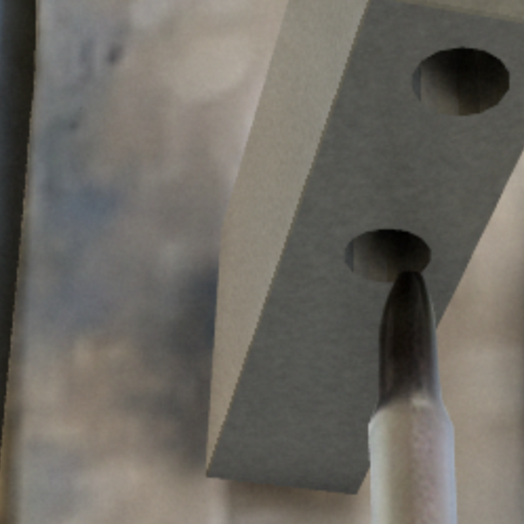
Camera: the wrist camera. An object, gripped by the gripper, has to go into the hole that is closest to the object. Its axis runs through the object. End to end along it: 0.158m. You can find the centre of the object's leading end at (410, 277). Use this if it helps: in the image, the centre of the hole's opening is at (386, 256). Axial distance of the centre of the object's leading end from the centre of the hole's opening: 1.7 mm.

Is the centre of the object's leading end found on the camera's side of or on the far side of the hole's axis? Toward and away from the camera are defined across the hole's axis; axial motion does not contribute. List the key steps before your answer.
Leading end at (410, 277), hole at (386, 256)
Gap along the axis ≈ 1.7 mm
Pushed straight in, it lands at (409, 266)
Its miss has a component of 10.3 px away from the camera
Scale that way ≈ 4.76 px/mm
Offset = 10.3 / 4.76 = 2.2 mm
Answer: Far side
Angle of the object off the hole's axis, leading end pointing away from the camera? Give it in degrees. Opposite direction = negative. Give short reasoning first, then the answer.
If it were straight, the object would be seen about 53° from end-on
It's seen about 50° from end-on
Its back end leans 53 - 50 = 3° towards the camera, so its leading end points away from the camera
Answer: 3
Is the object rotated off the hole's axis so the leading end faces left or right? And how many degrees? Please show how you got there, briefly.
Leading end at (410, 277)
30 mm back along its center line: (410, 478)
If it were straight, that would be at (415, 486)
The difference has a component of 4.9 px left
At about 8.72 px/mm, that's 4.9 / 8.72 = 0.6 mm
Its back end leans asin(0.6 / 30) = 1° that way, so its leading end points right
Answer: 1° right
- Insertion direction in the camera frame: [-0.01, -0.76, 0.66]
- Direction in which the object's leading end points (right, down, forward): [0.01, -0.71, 0.70]
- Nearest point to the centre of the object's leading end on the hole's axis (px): (387, 267)
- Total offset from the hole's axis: 3.6 mm
